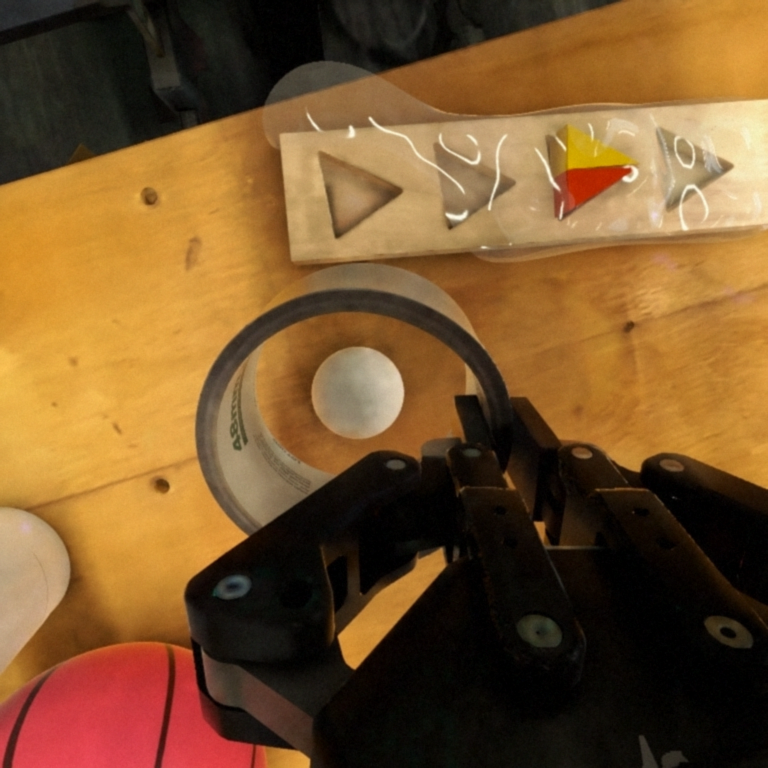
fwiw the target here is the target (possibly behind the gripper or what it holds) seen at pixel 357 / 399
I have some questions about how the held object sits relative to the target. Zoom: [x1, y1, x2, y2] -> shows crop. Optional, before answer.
[120, 240, 520, 640]
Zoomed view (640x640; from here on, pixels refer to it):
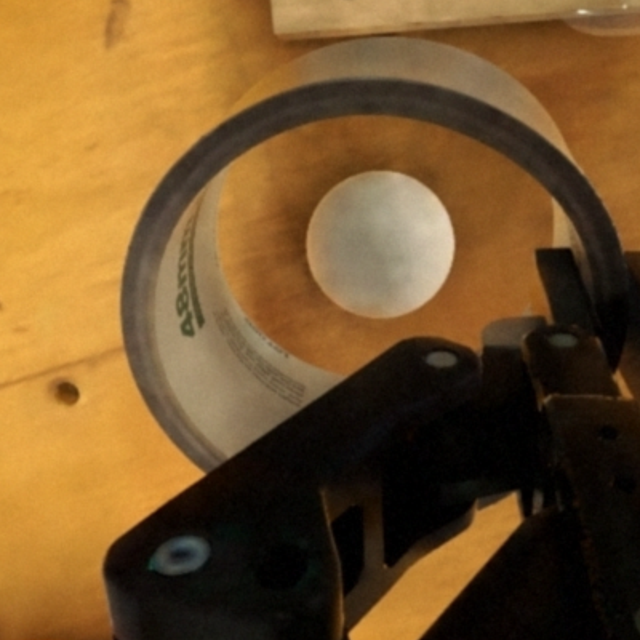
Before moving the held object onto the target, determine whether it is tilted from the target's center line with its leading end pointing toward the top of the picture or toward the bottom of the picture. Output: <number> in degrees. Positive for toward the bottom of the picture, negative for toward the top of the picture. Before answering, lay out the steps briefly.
Leading end at (382, 230)
30 mm back along its center line: (374, 282)
If it were straight, that would be at (382, 247)
The difference has a component of 35.9 px toward the bottom of the picture
At about 4.99 px/mm, that's 35.9 / 4.99 = 7.2 mm
Its rear end leans asin(7.2 / 30) = 14° that way, so its leading end points toward the top of the picture
So: -14
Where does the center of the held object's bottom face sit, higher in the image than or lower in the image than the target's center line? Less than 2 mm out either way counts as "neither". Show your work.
Leading end at (382, 230), target at (380, 254)
Gap along the axis ≈ 13.9 mm
Pushed straight on, it lands at (382, 224)
Its miss has a component of 30.0 px toward the top of the picture
Scale that way ≈ 3.99 px/mm
Offset = 30.0 / 3.99 = 7.5 mm
So: Higher
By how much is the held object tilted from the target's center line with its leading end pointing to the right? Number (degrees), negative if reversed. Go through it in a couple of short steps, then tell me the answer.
Leading end at (382, 230)
30 mm back along its center line: (374, 282)
If it were straight, that would be at (382, 247)
The difference has a component of 9.0 px to the left
At about 5.05 px/mm, that's 9.0 / 5.05 = 1.8 mm
Its rear end leans asin(1.8 / 30) = 3° that way, so its leading end points to the right
So: 3
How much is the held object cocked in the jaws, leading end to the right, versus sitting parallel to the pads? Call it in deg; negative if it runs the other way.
0
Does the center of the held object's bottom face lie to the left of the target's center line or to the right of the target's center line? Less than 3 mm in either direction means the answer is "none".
none
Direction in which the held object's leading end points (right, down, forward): [0.01, -0.35, 0.94]
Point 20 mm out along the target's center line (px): (380, 266)
